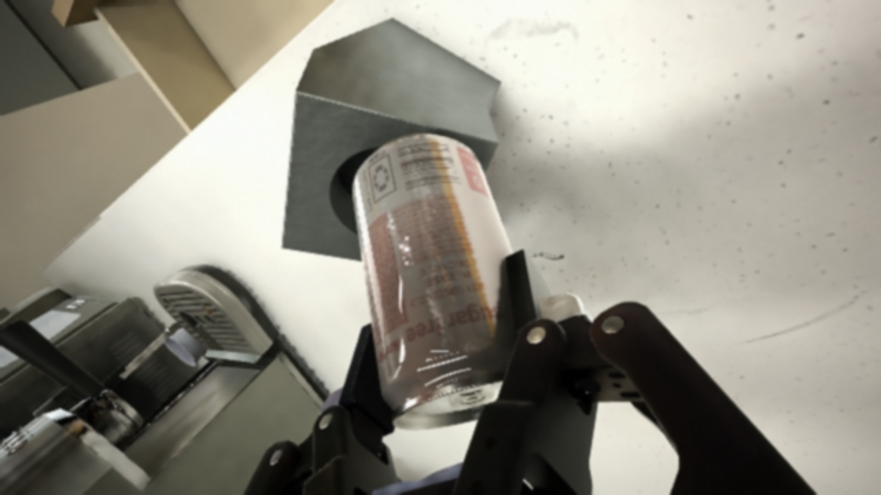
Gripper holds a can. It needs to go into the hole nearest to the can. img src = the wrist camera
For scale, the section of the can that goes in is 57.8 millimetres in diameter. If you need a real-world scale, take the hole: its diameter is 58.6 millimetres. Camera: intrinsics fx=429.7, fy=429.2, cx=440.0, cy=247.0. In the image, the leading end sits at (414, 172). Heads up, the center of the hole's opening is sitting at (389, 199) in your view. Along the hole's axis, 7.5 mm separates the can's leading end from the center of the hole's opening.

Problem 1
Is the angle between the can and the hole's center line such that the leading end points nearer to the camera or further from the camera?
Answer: nearer

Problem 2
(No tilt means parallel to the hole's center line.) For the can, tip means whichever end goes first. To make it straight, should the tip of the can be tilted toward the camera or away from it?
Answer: The tip should be tilted 14° away from the camera.

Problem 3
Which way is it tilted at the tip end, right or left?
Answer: left

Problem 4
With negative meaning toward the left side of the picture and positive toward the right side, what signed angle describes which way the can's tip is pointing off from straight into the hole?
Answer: -10°

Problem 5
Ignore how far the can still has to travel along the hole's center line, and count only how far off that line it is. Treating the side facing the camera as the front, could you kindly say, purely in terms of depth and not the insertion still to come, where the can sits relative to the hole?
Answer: In front of it

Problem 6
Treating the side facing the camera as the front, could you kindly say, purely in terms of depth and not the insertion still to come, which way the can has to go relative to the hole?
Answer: Toward the back
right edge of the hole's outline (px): (448, 199)
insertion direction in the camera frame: [-0.07, -0.68, 0.73]
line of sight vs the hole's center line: 36°
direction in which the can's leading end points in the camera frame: [-0.22, -0.82, 0.52]
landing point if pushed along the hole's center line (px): (414, 163)
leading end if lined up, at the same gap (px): (389, 208)
